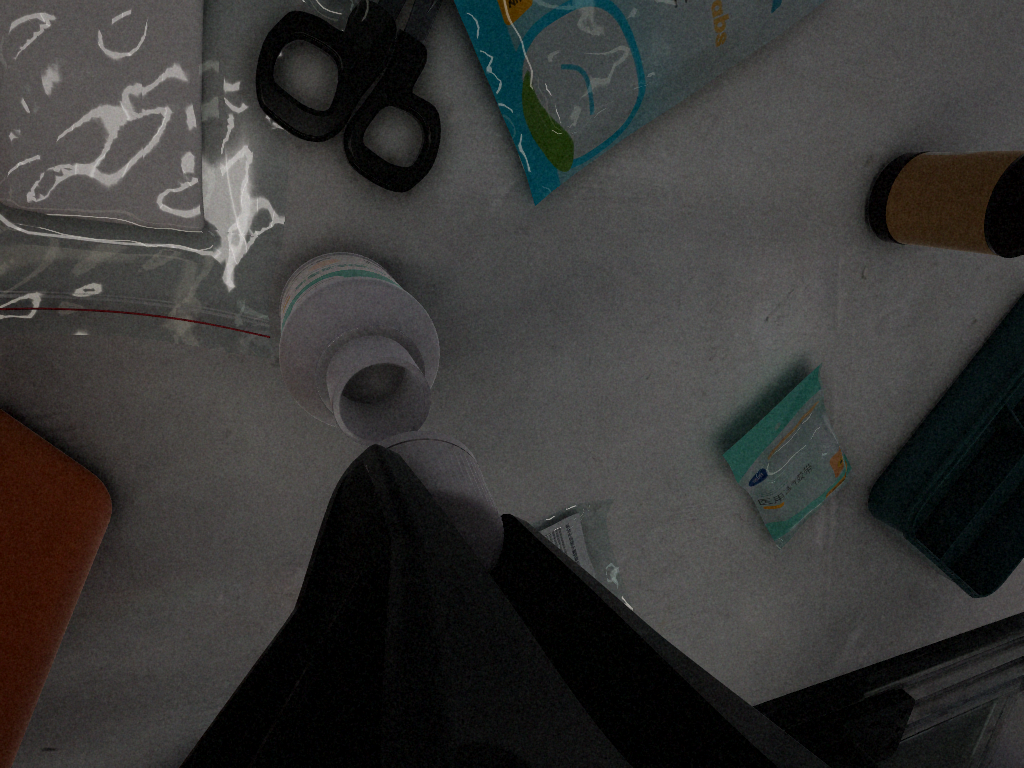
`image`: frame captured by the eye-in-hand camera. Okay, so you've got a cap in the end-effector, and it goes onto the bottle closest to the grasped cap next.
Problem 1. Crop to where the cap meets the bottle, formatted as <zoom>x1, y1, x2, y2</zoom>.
<zoom>260, 260, 600, 600</zoom>
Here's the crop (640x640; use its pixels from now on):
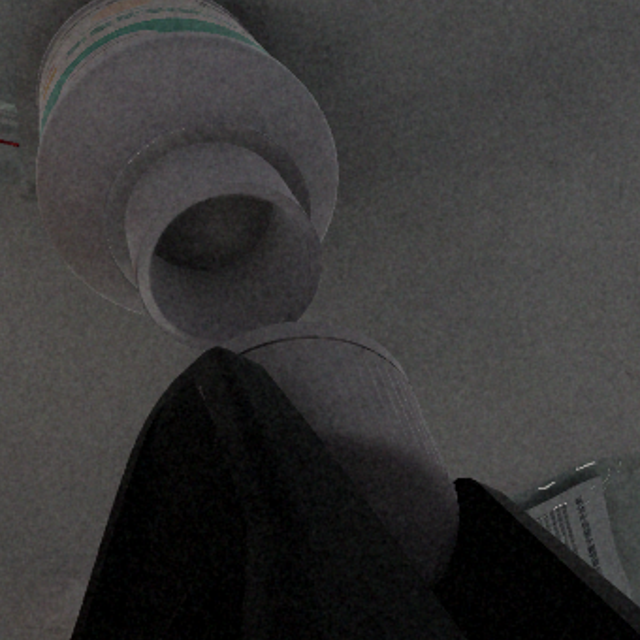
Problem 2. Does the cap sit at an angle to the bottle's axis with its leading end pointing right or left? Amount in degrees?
4 degrees right
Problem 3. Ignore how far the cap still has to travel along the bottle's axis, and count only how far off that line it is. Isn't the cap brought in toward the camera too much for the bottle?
No
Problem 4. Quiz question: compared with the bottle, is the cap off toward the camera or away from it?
Away from it
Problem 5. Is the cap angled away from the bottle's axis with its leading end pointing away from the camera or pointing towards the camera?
Towards
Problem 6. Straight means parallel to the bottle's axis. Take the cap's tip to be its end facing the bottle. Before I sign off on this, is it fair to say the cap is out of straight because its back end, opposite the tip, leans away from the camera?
Yes
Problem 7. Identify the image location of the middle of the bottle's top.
[232, 269]
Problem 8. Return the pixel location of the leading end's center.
[290, 430]
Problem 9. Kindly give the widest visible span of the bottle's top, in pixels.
189
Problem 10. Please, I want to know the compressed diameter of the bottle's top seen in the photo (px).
169
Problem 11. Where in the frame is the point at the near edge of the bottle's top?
[197, 187]
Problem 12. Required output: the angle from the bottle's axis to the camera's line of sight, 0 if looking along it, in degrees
23
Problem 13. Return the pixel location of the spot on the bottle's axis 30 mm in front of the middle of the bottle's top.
[279, 378]
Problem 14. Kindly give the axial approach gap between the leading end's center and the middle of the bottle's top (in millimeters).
22.1
